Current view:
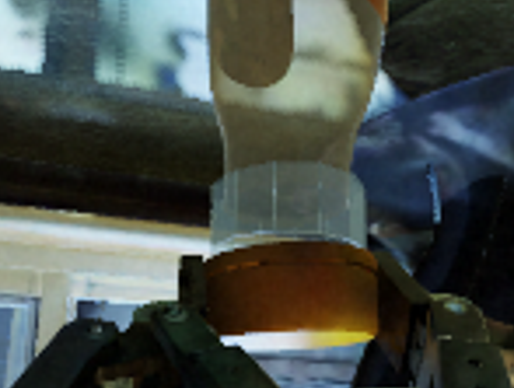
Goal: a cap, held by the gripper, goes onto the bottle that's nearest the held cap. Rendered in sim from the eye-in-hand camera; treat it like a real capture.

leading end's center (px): (284, 266)
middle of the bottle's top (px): (285, 255)
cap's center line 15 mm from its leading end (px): (286, 313)
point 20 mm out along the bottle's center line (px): (284, 318)
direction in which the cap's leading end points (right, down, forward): [-0.02, -0.98, 0.20]
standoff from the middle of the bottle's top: 3.6 mm
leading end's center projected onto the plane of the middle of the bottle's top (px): (284, 255)
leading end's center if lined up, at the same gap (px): (285, 266)
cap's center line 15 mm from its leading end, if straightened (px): (284, 313)
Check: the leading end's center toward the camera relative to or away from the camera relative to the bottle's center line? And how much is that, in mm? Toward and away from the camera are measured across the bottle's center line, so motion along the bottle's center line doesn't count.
Can't tell exactly from this view: probably between 6.0 mm toward and 11.0 mm away. I'd look again from closer, or from another side.
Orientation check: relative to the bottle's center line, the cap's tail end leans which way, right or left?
right
